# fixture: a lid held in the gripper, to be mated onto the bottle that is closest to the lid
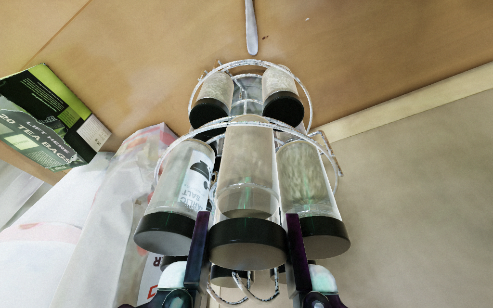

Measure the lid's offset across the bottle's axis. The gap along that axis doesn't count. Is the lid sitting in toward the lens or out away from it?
out
